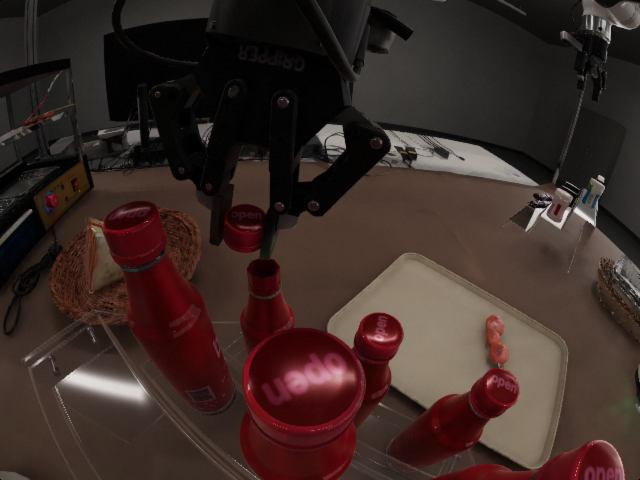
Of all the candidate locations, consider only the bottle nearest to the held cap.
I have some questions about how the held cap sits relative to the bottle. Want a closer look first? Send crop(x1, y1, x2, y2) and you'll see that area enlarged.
crop(180, 190, 310, 320)
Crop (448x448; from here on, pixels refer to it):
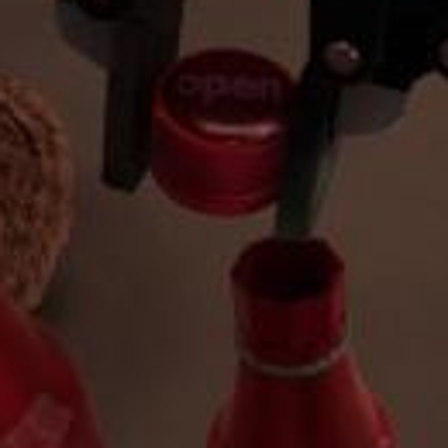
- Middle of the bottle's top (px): [287, 268]
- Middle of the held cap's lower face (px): [223, 159]
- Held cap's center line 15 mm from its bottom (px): [228, 102]
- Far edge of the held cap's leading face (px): [223, 106]
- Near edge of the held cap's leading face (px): [224, 217]
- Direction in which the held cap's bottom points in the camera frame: [-0.25, 0.67, 0.70]
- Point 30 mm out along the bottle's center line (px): [281, 150]
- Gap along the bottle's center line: 26.5 mm
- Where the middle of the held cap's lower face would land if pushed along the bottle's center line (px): [233, 261]
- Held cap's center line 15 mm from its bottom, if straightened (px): [218, 92]
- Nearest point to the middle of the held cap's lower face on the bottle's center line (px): [282, 165]
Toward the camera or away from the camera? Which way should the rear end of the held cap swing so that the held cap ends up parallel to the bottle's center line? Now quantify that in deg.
Away, 12°
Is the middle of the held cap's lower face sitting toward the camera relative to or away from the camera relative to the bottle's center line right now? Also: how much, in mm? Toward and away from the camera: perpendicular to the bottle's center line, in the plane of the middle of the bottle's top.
Away, 3.5 mm
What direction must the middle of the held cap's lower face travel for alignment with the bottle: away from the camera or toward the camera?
Toward
